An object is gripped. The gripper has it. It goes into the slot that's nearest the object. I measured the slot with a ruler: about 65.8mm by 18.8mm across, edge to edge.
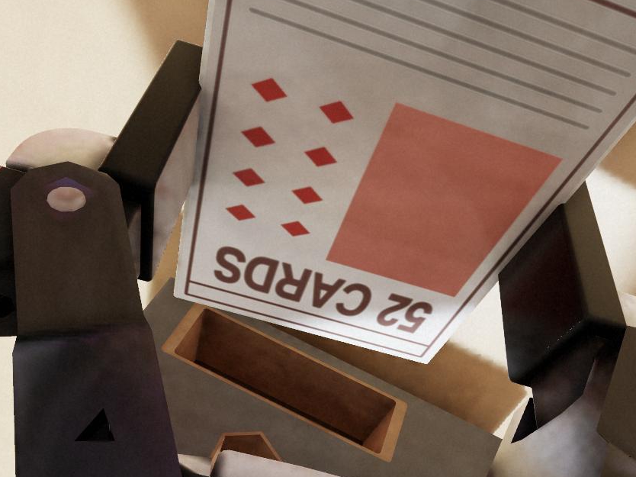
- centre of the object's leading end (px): (309, 304)
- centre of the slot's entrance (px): (288, 377)
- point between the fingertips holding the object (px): (374, 138)
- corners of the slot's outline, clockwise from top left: (205, 307), (396, 401), (379, 454), (172, 352)
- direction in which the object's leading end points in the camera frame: [-0.28, 0.60, 0.75]
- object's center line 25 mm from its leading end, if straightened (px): (337, 237)
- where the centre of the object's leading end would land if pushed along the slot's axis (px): (282, 367)

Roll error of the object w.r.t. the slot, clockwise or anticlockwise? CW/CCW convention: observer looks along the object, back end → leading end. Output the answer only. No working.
anticlockwise

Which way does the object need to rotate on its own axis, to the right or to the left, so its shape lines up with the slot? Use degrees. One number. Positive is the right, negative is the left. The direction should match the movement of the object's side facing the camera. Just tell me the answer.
-14

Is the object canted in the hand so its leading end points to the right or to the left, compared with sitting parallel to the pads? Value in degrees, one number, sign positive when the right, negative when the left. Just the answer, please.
0

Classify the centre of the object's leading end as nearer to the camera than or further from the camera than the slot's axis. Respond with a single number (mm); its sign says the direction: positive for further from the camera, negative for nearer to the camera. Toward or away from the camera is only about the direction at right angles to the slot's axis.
2.6

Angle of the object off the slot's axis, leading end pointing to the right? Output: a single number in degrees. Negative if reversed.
-1

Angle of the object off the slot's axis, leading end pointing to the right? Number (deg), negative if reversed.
-1

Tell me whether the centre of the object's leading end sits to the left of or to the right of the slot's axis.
left
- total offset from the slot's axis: 3.9 mm
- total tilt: 1 degree
